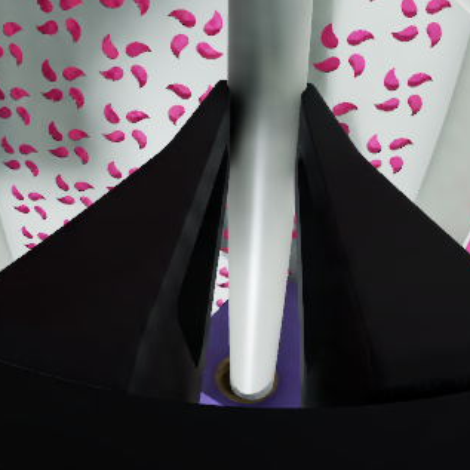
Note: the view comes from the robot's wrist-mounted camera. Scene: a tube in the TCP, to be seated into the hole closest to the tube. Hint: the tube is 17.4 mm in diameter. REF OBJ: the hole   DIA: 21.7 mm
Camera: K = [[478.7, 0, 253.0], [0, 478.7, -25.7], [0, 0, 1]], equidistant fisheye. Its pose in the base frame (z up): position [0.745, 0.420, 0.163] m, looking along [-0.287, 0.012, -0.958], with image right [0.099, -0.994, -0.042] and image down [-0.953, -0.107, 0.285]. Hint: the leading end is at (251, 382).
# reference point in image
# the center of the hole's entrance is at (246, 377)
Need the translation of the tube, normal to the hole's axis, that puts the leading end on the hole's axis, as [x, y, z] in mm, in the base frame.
[0.0, 2.2, -2.9]
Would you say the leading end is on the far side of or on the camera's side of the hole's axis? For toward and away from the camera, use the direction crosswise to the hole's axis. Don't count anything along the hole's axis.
camera's side
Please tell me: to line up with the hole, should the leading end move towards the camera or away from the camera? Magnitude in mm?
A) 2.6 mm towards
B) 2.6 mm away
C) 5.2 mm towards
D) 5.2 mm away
B
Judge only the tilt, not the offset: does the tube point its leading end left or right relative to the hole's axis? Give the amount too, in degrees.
5 degrees right
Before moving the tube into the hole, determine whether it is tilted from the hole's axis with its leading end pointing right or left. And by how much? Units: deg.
5 degrees right
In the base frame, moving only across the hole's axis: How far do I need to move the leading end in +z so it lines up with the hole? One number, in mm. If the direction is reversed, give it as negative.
-2.9
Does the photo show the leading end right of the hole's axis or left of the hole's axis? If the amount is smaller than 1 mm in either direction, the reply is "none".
right
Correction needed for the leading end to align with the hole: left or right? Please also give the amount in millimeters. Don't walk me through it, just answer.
2.6 mm left
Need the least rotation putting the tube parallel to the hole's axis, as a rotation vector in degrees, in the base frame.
[0, 0, -5]
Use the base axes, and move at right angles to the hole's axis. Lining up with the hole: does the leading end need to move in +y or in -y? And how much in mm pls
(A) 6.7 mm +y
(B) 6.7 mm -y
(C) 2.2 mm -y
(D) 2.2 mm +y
D
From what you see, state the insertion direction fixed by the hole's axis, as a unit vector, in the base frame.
[-1.00, 0.00, 0.00]
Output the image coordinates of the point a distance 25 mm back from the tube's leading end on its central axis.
(253, 357)
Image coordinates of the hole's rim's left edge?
(221, 371)
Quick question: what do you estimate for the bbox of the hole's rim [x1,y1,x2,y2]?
[220, 356, 272, 399]
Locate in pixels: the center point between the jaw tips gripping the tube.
(265, 100)
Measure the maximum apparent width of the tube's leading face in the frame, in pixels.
43
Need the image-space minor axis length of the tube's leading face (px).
34
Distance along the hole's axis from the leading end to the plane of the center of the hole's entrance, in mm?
1.3 mm
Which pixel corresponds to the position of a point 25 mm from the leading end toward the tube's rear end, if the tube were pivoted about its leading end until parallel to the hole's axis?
(258, 357)
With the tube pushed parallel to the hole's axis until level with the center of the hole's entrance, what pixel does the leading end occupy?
(251, 383)
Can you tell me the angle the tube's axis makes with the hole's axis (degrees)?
5
